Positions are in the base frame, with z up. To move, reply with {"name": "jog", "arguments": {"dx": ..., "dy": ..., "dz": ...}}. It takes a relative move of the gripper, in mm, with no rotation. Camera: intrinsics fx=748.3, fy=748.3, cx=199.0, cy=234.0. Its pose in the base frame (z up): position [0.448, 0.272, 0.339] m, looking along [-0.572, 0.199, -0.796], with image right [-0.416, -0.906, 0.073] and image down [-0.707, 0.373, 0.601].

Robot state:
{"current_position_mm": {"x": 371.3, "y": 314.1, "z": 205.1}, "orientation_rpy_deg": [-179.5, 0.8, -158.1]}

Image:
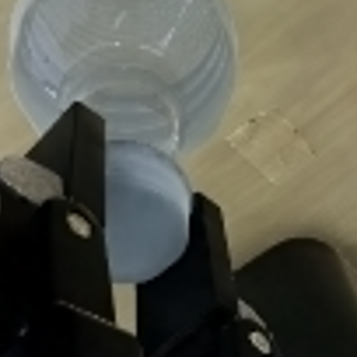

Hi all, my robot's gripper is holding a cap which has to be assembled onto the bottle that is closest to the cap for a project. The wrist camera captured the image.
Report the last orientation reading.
[-179.5, 0.8, -158.1]

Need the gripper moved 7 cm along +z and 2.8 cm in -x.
{"name": "jog", "arguments": {"dx": -28.0, "dy": 0.0, "dz": 70.0}}
